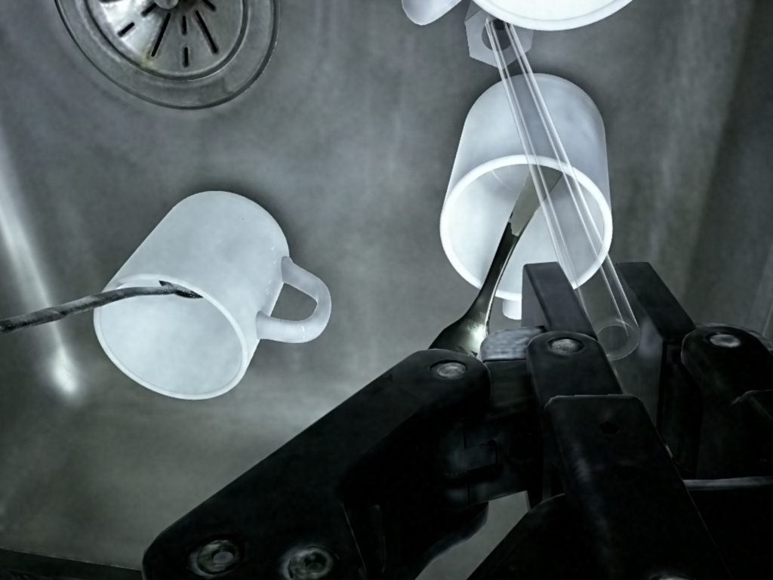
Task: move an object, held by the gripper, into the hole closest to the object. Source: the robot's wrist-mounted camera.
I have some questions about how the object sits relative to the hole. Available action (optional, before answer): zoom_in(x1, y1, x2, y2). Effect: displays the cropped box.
zoom_in(460, 0, 560, 100)
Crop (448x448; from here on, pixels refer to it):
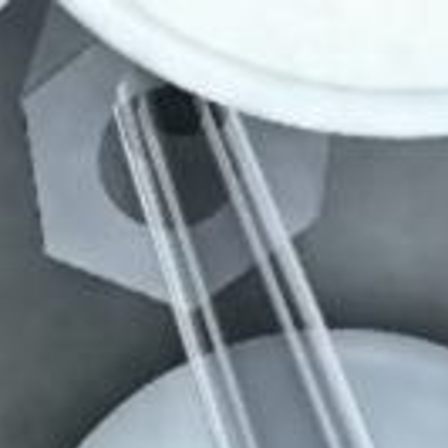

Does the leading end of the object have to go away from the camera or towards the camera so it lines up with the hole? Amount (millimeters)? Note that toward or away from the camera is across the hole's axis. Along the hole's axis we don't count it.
Away, 5 mm

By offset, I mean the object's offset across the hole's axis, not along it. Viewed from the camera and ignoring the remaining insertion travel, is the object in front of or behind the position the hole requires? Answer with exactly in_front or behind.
in_front

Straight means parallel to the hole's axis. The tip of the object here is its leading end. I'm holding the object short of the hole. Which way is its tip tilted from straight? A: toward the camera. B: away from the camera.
B

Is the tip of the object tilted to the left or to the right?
The tip is tilted to the left.
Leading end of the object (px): (171, 107)
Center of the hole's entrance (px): (170, 158)
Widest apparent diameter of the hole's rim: 146 px
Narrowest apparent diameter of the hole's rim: 142 px
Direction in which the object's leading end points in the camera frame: [0.02, -0.55, 0.84]
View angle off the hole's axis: 19 deg
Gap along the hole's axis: 1 mm
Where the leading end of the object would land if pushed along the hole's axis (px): (172, 103)
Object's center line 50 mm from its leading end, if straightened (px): (124, 318)
